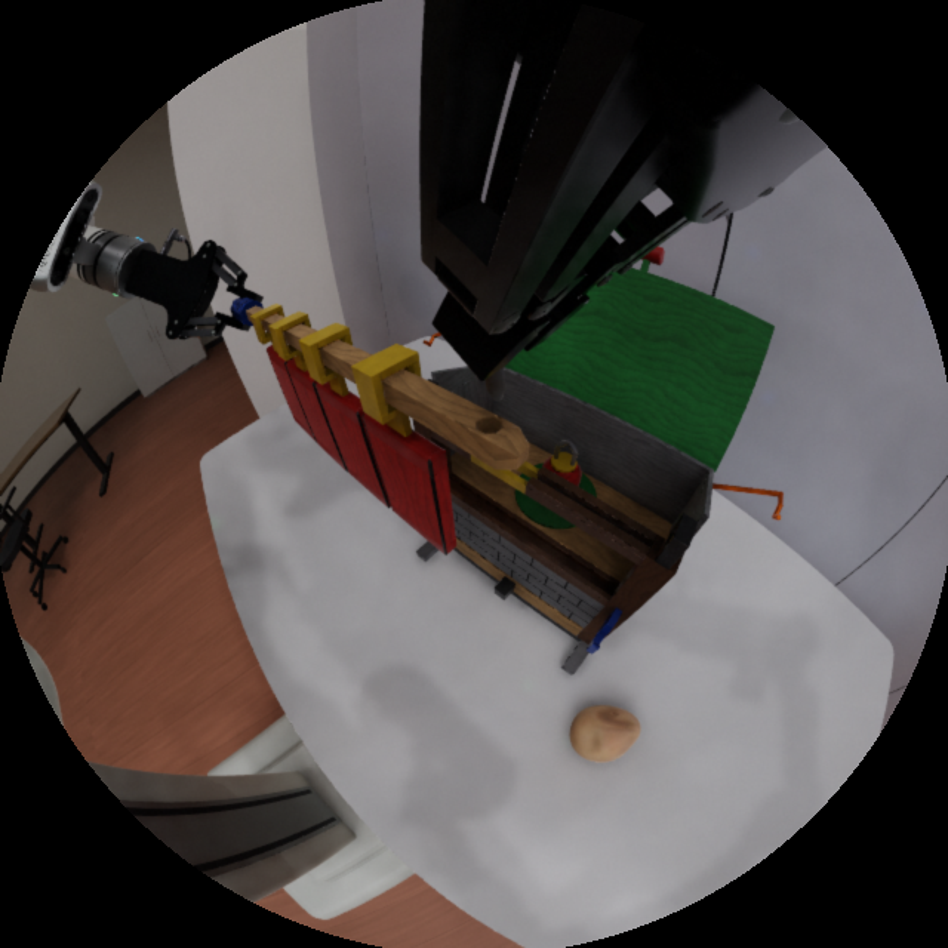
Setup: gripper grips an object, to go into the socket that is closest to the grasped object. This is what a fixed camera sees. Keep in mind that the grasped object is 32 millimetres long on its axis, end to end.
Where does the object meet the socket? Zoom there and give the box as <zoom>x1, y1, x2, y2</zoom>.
<zoom>410, 310, 560, 460</zoom>
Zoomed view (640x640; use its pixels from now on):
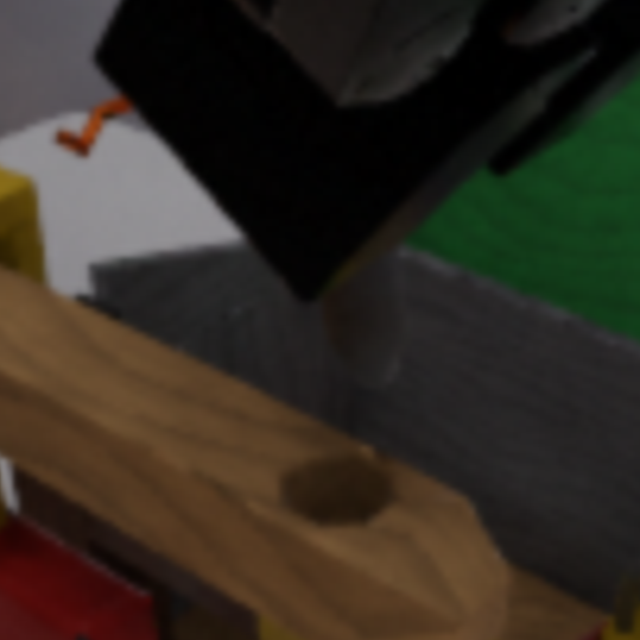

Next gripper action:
Tilt the object's back end 8 deg right and 3 deg closer to the camera, pivoting on its bottom. Move the object 2.3 mm left and 9.1 mm closer to the camera. Then guide it straight in.

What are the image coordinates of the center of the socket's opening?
[336, 488]

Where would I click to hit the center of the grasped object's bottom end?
[375, 382]

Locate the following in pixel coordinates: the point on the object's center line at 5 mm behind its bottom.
[365, 313]

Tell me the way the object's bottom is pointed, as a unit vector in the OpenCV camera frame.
[0.17, 0.71, 0.69]

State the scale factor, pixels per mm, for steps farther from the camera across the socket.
10.8

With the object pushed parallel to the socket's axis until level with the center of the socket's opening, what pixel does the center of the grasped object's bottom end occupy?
[375, 398]
